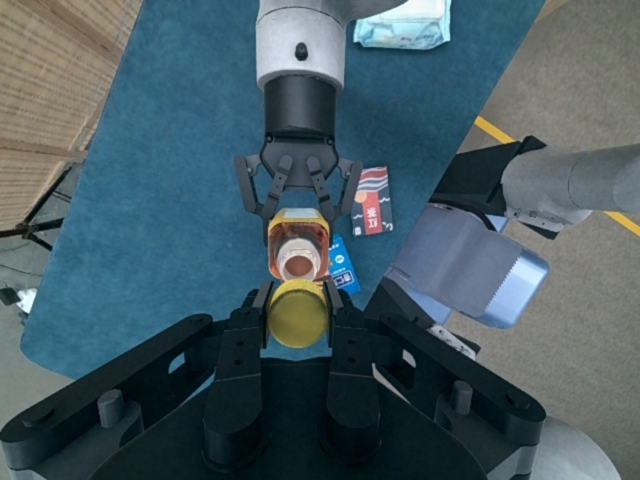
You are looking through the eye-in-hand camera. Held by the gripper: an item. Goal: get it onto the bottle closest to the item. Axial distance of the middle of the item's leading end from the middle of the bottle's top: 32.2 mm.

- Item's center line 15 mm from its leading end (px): [298, 315]
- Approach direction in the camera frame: [-0.08, -0.20, 0.98]
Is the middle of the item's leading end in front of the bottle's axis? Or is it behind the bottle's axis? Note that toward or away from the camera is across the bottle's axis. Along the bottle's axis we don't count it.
Behind
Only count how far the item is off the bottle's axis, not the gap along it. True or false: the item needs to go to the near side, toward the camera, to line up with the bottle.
True
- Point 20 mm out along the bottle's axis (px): [298, 280]
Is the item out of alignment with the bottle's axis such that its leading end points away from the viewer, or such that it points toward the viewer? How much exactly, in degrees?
4° away
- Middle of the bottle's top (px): [298, 270]
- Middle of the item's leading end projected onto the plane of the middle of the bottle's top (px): [298, 283]
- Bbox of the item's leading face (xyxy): [271, 278, 325, 329]
